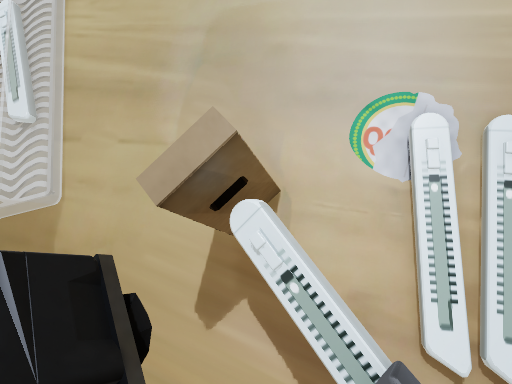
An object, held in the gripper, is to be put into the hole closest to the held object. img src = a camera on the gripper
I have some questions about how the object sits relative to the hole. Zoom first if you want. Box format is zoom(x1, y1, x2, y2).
zoom(170, 150, 370, 350)
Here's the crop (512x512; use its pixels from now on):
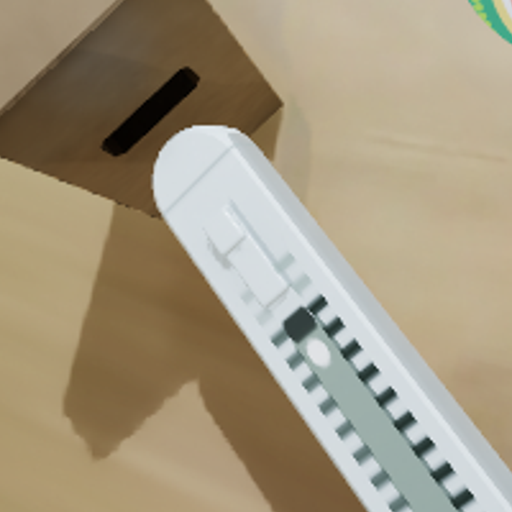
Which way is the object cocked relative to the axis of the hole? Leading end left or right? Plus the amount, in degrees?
Right, 4.7°
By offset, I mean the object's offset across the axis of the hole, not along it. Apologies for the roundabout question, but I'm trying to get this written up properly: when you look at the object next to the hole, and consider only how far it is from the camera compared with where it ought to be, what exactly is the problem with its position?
It's too close to the camera
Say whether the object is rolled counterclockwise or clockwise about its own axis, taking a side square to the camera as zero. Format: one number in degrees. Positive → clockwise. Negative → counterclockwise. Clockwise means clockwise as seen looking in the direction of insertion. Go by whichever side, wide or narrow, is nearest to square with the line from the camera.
-24.3
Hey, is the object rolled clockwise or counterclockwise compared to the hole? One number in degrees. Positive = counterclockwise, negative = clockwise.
17.6
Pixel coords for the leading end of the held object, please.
(179, 139)
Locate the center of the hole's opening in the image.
(151, 113)
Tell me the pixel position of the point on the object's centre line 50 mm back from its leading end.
(328, 343)
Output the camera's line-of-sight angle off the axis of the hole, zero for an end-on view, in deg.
66.4°
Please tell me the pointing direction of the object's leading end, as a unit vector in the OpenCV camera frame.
[-0.57, -0.73, 0.37]
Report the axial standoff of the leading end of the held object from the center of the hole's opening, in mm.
11 mm
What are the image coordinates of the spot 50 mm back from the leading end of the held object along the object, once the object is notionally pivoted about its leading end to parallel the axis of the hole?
(345, 329)
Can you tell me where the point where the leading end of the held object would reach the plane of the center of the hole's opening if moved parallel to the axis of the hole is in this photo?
(147, 104)
